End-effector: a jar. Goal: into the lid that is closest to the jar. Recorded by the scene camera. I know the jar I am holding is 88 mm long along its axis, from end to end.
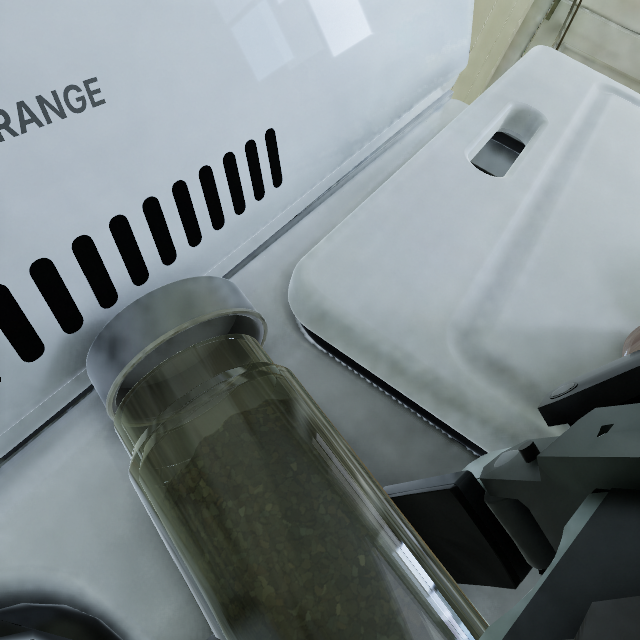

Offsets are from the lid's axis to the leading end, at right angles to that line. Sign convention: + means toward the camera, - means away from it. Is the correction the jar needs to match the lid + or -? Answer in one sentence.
The correction is -.
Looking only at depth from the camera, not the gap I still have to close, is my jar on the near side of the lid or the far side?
It's on the near side.
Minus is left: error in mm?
-2.6 mm
